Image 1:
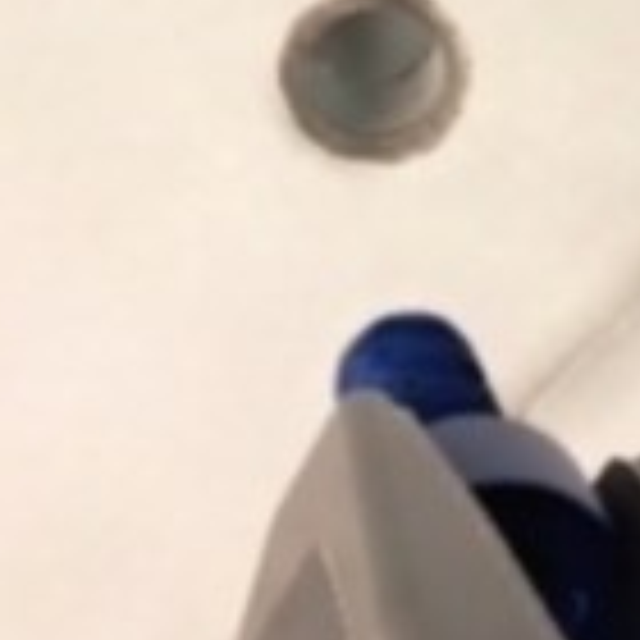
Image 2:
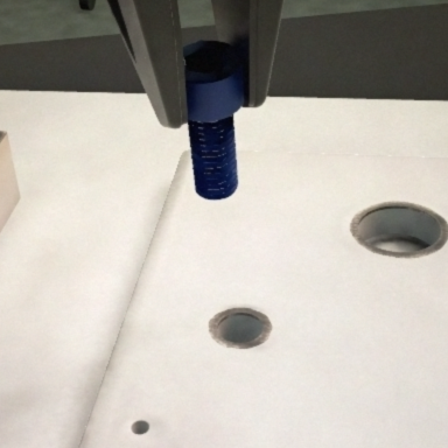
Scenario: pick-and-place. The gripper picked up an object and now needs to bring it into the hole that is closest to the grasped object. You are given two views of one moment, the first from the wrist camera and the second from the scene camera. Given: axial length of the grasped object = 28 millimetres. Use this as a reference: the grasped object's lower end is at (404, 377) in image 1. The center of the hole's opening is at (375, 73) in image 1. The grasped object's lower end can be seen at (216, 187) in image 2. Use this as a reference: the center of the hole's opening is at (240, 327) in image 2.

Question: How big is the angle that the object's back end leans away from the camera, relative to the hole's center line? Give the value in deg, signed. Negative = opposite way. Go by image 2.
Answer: -9

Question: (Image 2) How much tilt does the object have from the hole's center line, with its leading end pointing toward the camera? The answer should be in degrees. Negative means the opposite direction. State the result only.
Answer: -9

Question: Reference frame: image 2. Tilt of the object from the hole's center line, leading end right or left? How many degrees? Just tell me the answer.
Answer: right, 1 degree

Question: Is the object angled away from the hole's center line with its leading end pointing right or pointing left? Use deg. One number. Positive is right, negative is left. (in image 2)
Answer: 1

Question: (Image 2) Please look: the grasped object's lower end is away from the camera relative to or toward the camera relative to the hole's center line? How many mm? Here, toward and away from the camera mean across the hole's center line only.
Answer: away, 3.5 mm

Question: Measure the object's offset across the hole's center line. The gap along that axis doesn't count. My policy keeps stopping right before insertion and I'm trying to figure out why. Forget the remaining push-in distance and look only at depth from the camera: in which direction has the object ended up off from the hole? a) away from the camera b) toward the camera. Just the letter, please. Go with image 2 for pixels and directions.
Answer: a

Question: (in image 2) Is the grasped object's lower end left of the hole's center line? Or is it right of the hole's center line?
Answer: left

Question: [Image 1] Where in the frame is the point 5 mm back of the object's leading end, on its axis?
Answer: (419, 413)

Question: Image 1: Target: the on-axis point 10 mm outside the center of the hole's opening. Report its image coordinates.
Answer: (380, 136)

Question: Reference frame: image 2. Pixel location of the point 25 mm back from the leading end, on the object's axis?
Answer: (206, 75)

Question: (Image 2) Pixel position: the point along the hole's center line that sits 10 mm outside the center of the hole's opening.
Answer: (238, 289)

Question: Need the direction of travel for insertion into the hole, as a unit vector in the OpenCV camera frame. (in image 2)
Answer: [0.07, 0.80, 0.60]

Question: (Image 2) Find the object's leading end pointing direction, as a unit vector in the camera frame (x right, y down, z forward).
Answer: [0.09, 0.69, 0.72]

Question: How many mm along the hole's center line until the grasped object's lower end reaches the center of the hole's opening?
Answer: 31.7 mm

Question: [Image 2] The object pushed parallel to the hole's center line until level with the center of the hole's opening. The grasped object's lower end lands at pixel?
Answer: (224, 317)

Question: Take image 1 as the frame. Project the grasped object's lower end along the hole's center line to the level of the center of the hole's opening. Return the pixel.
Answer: (383, 137)

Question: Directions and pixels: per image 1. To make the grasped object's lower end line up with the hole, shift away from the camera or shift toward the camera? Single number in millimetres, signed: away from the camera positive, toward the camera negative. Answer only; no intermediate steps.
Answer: -4.6

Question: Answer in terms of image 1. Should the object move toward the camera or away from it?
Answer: toward
